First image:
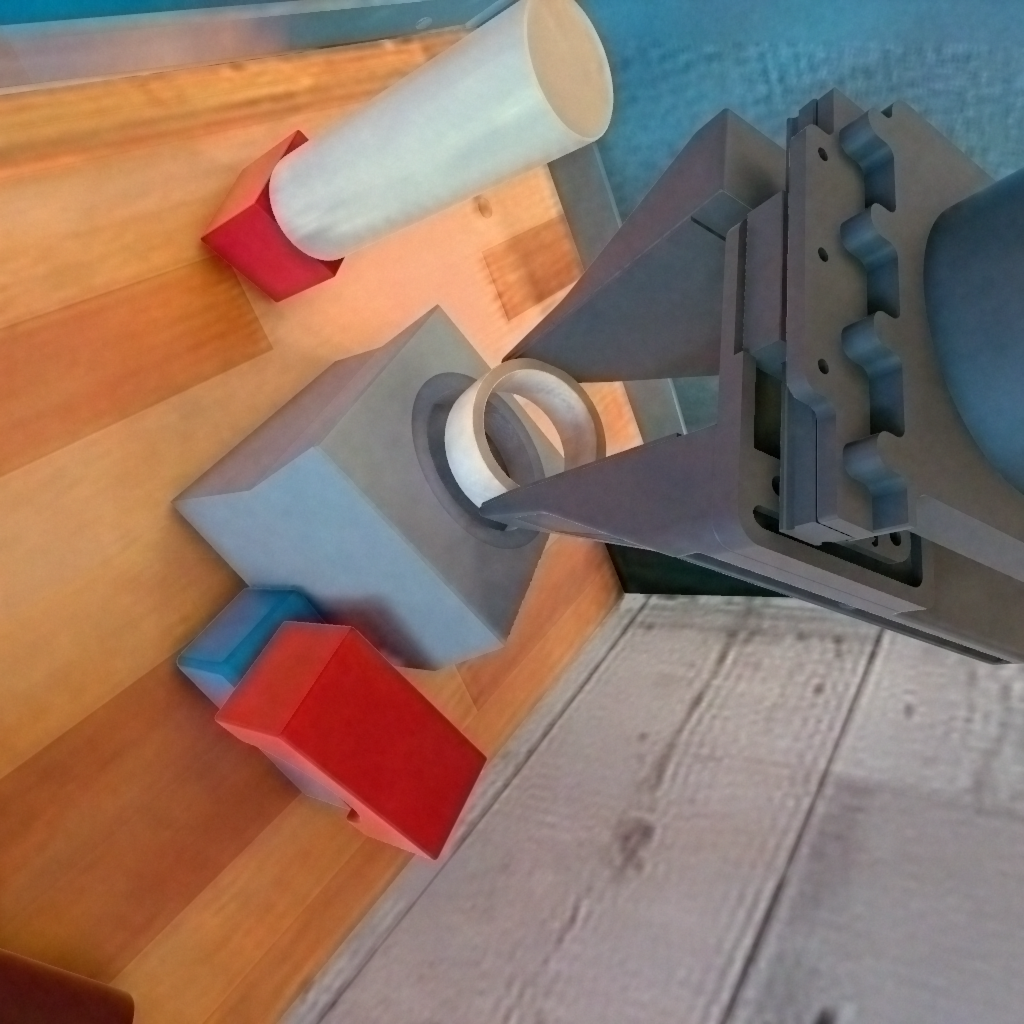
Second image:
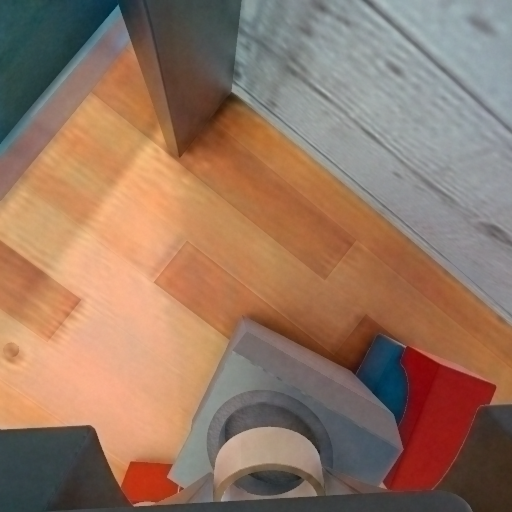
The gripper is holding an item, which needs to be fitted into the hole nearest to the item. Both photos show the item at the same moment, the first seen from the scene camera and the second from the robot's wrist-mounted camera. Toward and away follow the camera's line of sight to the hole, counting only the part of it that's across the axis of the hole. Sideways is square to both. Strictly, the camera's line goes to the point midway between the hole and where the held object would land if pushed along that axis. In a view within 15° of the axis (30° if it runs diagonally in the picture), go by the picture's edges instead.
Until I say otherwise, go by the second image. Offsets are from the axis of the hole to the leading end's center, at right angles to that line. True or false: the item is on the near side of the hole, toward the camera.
True
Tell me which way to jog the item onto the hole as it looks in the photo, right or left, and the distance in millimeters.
Left, 2 millimeters
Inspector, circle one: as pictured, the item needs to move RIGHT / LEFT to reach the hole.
Left
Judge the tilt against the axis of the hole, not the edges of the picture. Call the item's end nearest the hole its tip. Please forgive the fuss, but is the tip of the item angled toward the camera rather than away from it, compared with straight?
Yes
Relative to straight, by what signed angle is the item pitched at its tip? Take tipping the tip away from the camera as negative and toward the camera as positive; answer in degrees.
+13°
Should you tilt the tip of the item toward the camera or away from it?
away
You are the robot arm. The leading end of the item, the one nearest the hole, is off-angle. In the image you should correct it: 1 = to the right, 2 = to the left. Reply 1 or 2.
1
